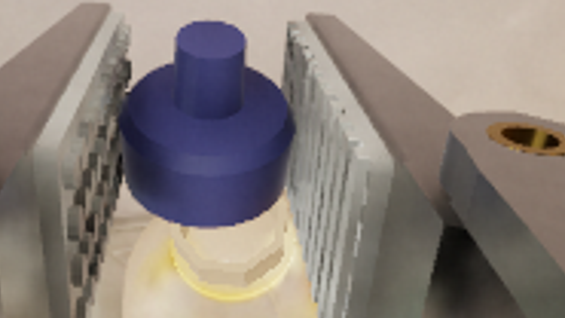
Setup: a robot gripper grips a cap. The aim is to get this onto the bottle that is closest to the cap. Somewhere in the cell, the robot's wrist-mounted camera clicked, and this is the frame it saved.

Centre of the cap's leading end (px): x=206, y=167
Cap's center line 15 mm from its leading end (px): x=209, y=85
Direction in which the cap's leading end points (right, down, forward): [-0.06, 0.67, 0.74]
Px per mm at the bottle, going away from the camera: 5.4
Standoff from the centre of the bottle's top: 11.5 mm
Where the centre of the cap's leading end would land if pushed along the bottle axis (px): x=212, y=202
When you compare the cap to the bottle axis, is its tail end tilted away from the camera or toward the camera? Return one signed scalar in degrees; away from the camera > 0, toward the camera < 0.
16
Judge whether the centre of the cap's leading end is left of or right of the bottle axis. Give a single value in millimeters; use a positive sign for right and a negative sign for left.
-2.5
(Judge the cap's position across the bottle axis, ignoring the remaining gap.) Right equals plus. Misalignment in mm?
-2.5 mm
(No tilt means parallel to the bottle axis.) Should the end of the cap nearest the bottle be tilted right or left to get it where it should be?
right
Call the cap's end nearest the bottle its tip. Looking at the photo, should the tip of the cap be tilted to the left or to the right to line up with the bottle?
To the right.
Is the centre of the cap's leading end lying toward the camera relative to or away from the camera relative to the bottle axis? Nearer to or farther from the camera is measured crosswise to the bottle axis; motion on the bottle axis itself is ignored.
Away
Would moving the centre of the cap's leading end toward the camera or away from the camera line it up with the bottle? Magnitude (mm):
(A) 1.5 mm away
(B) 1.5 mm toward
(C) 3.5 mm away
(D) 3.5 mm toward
D
